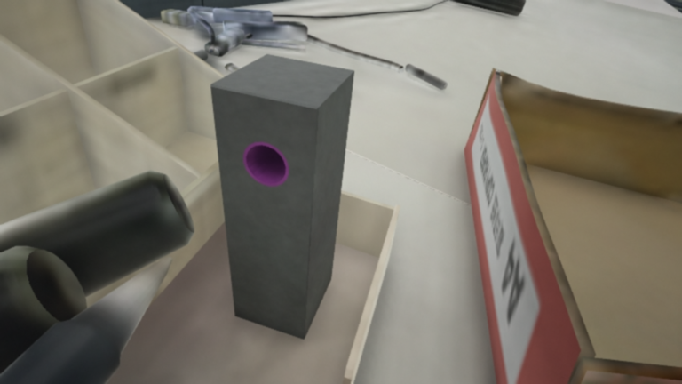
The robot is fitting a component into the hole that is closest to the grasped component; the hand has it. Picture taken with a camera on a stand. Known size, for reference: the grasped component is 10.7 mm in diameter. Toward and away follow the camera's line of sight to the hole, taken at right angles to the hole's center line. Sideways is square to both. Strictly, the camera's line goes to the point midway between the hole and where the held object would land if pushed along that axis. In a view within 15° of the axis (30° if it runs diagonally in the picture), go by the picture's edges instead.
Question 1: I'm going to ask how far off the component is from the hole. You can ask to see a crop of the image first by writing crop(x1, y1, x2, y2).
crop(0, 24, 360, 384)
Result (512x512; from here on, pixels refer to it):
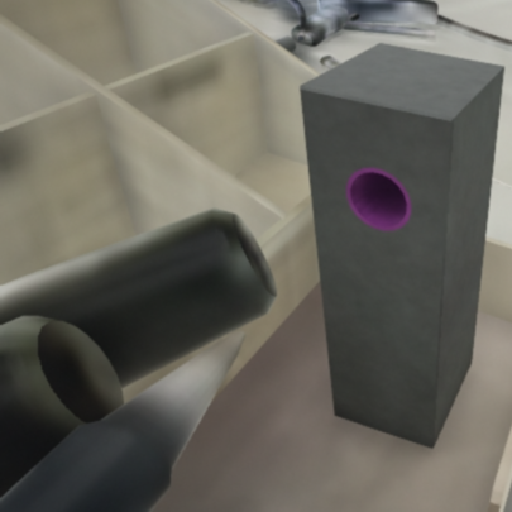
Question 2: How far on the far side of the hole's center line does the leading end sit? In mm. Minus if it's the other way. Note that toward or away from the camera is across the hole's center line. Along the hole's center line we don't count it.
-2.8
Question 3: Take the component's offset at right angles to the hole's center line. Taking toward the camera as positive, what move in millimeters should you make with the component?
-2.8 mm
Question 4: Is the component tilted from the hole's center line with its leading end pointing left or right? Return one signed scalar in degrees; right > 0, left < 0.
-1
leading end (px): (242, 333)
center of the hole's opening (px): (378, 200)
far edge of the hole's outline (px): (362, 216)
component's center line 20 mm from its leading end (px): (110, 473)
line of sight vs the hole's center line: 41°
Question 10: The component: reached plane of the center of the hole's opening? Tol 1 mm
no
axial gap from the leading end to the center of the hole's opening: 40.2 mm
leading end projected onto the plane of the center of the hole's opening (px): (383, 189)
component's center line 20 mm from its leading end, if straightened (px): (108, 469)
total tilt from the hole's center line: 2°
